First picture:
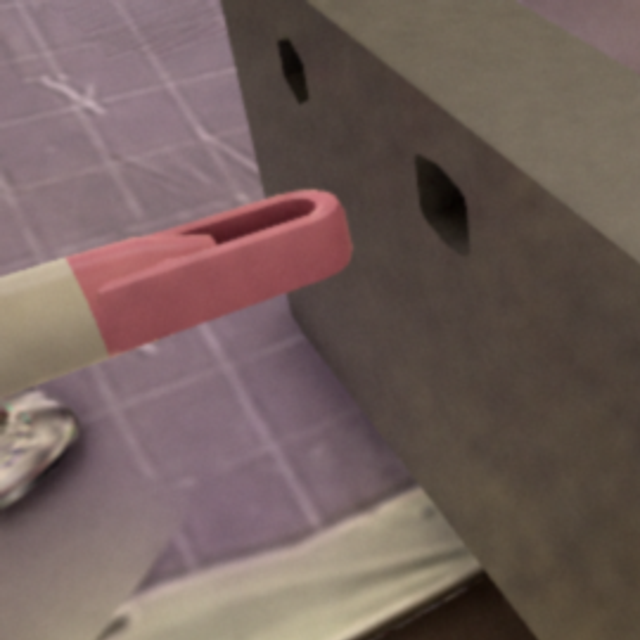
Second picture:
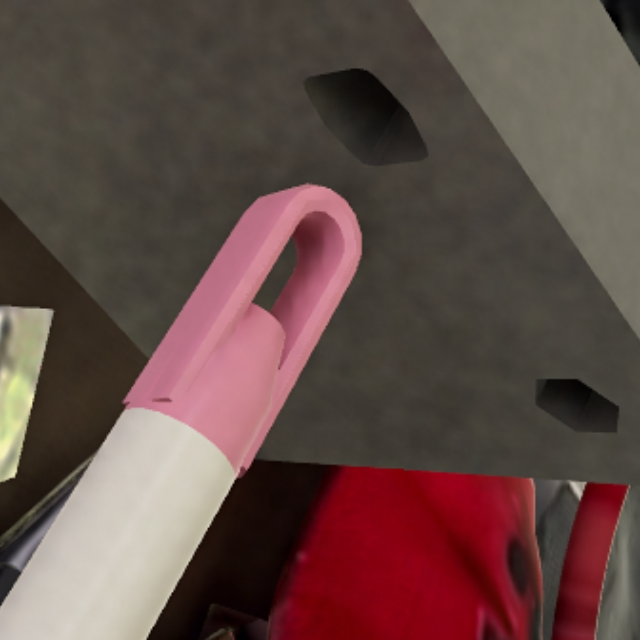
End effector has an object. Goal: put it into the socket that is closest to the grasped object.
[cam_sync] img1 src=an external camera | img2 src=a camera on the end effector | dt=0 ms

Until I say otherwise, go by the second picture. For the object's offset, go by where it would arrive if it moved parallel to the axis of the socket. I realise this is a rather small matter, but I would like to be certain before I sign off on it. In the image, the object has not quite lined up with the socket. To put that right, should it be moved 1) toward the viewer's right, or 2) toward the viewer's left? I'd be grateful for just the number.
2

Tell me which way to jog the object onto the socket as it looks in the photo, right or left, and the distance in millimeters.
Left, 1 millimeter

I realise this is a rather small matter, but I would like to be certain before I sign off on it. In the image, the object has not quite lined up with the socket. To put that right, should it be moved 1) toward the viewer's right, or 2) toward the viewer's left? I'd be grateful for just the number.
2

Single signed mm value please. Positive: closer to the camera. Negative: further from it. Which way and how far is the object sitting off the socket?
2

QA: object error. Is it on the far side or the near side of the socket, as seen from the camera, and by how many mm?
Near side, 2 mm

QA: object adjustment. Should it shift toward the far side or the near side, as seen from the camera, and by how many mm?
Far side, 2 mm
